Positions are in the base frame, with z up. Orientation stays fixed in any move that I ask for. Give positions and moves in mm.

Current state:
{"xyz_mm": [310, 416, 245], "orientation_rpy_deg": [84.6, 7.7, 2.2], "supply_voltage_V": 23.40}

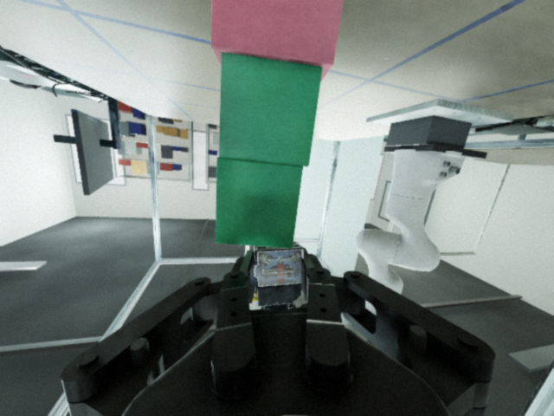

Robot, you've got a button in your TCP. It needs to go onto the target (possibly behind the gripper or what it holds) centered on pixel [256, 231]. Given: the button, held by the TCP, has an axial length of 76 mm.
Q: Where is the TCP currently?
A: [310, 416, 245]
